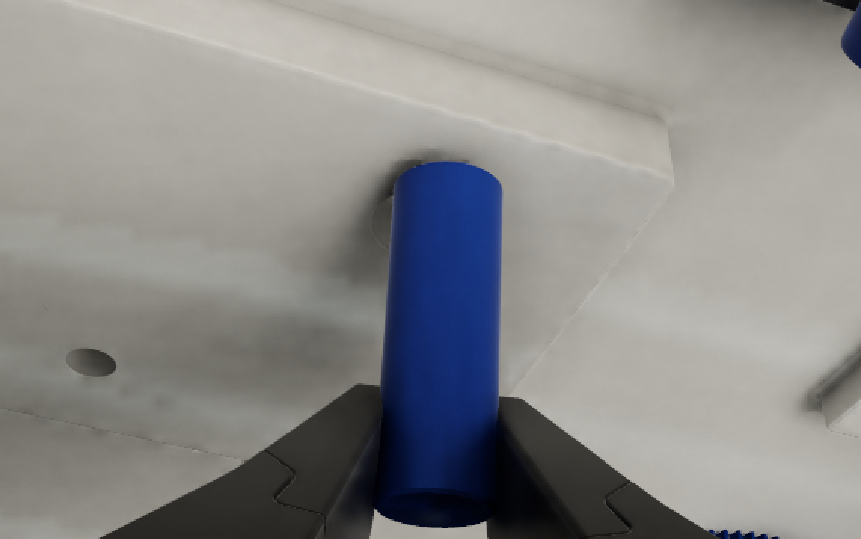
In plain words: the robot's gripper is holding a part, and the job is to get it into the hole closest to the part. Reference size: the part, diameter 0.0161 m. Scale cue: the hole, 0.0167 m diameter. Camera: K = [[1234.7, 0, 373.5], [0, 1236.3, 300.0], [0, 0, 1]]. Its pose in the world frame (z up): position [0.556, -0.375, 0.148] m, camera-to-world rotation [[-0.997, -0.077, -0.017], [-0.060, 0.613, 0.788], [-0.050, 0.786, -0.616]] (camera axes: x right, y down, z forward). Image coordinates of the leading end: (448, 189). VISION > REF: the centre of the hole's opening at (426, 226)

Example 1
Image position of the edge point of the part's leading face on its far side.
(447, 217)

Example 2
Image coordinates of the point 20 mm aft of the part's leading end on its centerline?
(442, 310)

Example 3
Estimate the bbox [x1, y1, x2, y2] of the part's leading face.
[393, 158, 502, 217]

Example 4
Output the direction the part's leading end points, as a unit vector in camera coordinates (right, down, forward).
[0.06, -0.89, 0.45]

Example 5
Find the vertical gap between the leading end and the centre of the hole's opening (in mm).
2.3 mm

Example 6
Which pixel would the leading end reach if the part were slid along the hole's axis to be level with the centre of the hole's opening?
(448, 177)

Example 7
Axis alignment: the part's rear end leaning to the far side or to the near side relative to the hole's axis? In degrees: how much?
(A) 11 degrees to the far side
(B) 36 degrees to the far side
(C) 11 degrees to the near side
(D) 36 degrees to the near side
A

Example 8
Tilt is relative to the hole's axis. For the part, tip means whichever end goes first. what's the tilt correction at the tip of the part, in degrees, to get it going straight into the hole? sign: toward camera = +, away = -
-11°

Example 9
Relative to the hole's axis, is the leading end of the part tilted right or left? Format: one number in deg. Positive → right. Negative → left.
1

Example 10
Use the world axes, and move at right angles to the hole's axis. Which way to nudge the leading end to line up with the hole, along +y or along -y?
+y

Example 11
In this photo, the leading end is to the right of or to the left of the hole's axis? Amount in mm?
Right, 3.2 mm

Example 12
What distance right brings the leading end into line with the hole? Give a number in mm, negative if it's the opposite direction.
-3.2

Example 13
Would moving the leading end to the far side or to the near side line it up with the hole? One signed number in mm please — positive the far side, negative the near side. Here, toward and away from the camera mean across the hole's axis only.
10.9

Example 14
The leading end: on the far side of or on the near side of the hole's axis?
Near side

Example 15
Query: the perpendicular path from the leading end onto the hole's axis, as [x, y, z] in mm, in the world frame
[2.3, 11.2, 0.0]

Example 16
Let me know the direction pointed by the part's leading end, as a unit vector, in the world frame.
[0.00, -0.20, -0.98]

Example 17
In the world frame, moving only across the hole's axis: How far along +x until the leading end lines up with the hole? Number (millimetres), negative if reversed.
2.3
